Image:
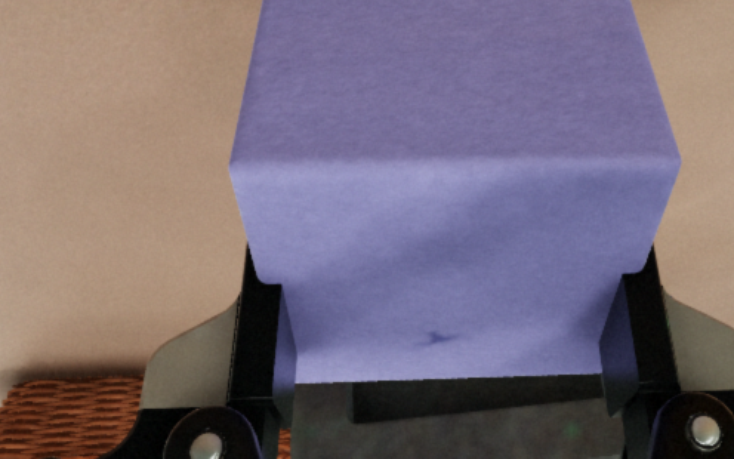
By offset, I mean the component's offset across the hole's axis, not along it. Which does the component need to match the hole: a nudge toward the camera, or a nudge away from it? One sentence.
It needs a nudge away from the camera.
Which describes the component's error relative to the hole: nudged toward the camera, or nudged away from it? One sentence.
It's nudged toward the camera.
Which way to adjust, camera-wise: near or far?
Far.
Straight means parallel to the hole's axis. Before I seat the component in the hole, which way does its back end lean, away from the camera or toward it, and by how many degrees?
Away from the camera, by 10.4 degrees.
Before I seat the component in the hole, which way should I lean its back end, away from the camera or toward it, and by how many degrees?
Toward the camera, by 10.4 degrees.
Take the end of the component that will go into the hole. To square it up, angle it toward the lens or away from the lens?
Away from the lens
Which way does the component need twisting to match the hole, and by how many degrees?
Counterclockwise, 3.6°
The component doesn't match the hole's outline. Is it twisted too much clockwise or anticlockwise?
clockwise
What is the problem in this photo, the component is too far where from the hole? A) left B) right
A
